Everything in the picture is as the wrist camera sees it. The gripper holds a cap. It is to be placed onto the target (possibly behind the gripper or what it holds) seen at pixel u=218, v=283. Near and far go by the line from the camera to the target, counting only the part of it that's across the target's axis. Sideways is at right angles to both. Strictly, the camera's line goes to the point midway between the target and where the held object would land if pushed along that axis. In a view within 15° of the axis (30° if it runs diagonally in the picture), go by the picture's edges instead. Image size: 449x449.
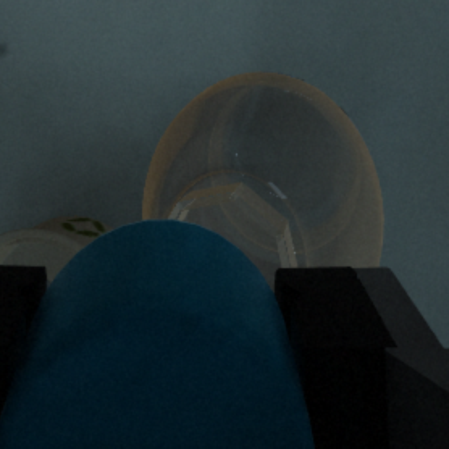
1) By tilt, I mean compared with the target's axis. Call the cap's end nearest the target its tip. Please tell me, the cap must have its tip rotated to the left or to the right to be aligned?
To the right.
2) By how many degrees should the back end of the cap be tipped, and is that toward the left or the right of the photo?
22°, toward the left.
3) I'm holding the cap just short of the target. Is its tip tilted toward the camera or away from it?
Toward the camera.
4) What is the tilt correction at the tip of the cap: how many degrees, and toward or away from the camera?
8° away from the camera
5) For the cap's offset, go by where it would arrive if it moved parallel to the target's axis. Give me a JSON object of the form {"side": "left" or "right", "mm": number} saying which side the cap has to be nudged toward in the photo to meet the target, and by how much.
{"side": "right", "mm": 2.3}
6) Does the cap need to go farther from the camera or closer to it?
Closer to the camera, by 1.8 mm.
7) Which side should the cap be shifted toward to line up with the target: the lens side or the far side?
the lens side
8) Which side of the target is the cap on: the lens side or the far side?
the far side
